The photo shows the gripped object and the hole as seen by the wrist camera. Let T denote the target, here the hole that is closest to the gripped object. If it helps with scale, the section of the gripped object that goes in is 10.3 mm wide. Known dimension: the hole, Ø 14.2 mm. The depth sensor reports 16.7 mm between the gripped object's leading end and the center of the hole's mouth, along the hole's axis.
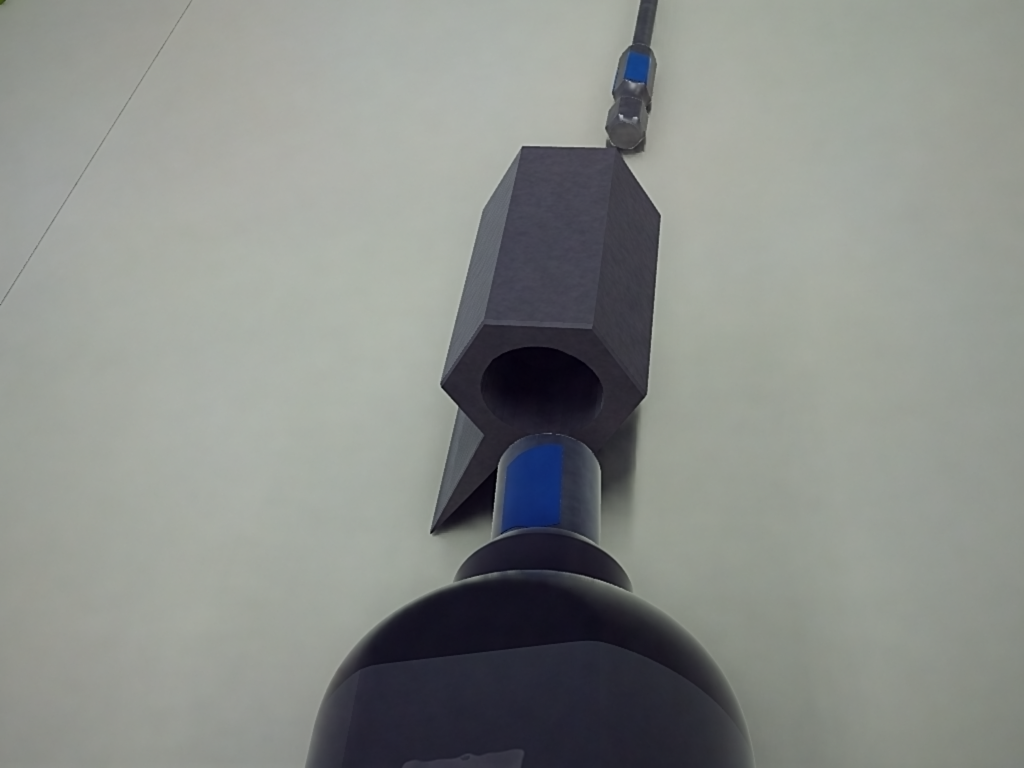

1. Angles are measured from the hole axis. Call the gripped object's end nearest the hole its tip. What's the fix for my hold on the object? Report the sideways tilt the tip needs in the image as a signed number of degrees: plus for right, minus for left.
3.6°
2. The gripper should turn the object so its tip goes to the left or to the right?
So the tip goes to the right.
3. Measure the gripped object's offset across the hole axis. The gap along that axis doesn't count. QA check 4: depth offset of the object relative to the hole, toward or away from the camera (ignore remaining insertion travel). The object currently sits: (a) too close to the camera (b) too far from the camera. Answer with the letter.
a
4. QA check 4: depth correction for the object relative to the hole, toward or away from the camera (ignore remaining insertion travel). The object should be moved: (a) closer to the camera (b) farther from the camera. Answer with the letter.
b
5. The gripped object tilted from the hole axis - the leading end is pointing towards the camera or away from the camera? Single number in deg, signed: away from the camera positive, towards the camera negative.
6.7
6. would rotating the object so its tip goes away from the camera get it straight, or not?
no
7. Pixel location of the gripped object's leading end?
(549, 469)
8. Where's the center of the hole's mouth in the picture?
(541, 392)
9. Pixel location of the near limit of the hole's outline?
(548, 347)
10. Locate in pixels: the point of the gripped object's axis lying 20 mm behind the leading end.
(541, 624)
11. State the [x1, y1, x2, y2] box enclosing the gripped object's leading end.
[498, 430, 600, 506]
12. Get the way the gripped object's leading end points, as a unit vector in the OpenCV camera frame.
[0.06, -0.62, 0.78]
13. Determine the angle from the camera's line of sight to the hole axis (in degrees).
45.8
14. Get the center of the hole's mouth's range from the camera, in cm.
13.9 cm
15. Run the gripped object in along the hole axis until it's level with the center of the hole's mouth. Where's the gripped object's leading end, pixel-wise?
(566, 355)
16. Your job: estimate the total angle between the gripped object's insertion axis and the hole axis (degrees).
7.6
